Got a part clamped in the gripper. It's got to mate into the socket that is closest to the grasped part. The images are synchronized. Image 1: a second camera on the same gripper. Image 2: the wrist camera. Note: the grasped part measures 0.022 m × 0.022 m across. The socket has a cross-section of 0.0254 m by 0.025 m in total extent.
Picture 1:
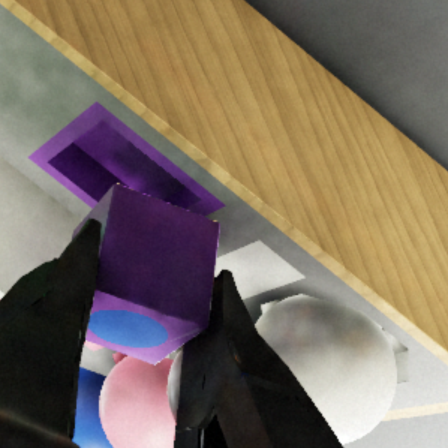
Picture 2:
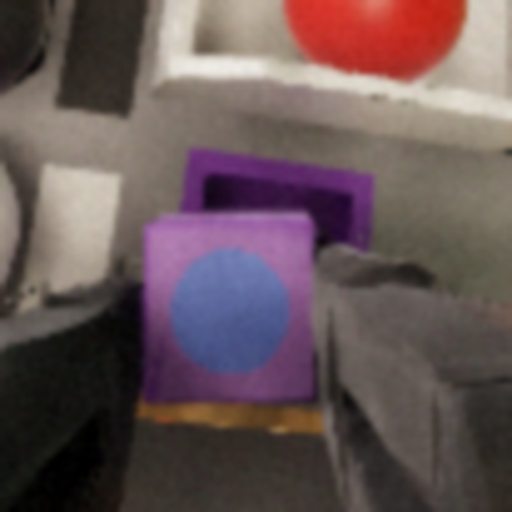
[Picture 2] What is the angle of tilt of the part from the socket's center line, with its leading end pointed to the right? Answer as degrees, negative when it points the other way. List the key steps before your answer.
Leading end at (235,289)
20 mm back along its center line: (230,308)
If it were straight, that would be at (272,295)
The difference has a component of 40.1 px to the left
At about 7.53 px/mm, that's 40.1 / 7.53 = 5.3 mm
Its back end leans asin(5.3 / 20) = 15° that way, so its leading end points to the right
Final answer: 15
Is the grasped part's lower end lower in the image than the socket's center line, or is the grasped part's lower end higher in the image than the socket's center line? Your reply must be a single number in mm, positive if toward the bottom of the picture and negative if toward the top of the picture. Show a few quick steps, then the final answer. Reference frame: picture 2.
Leading end at (235,289), socket at (272,263)
Gap along the axis ≈ 7.8 mm
Pushed straight in, it lands at (224,287)
Its miss has a component of 24.1 px toward the bottom of the picture
Scale that way ≈ 6.71 px/mm
Offset = 24.1 / 6.71 = 3.6 mm
Final answer: 3.6
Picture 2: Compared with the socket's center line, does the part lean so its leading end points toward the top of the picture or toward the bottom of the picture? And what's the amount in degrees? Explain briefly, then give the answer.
Leading end at (235,289)
20 mm back along its center line: (230,308)
If it were straight, that would be at (272,295)
The difference has a component of 13.4 px toward the bottom of the picture
At about 8.26 px/mm, that's 13.4 / 8.26 = 1.6 mm
Its back end leans asin(1.6 / 20) = 5° that way, so its leading end points toward the top of the picture
Final answer: 5° up
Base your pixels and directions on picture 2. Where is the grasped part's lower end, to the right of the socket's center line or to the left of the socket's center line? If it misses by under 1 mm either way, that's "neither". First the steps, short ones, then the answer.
Leading end at (235,289), socket at (272,263)
Gap along the axis ≈ 7.8 mm
Pushed straight in, it lands at (224,287)
Its miss has a component of 48.8 px to the left
Scale that way ≈ 6.17 px/mm
Offset = 48.8 / 6.17 = 7.9 mm
Final answer: left
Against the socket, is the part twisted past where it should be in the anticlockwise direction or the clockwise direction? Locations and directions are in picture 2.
anticlockwise
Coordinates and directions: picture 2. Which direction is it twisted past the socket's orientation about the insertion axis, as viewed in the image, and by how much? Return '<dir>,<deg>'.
counterclockwise,9
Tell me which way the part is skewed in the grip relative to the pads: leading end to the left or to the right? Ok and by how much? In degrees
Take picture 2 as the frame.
0°
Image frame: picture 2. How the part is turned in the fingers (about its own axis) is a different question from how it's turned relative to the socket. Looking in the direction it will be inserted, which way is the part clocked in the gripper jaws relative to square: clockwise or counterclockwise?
Clockwise
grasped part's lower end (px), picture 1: (144,225)
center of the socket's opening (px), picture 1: (121,180)
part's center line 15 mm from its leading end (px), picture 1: (132,294)
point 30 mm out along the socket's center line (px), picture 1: (51,299)
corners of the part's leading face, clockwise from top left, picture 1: (115,180), (222,221), (171,266), (72,229)
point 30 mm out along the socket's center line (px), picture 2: (335,266)
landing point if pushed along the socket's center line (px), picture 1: (160,196)
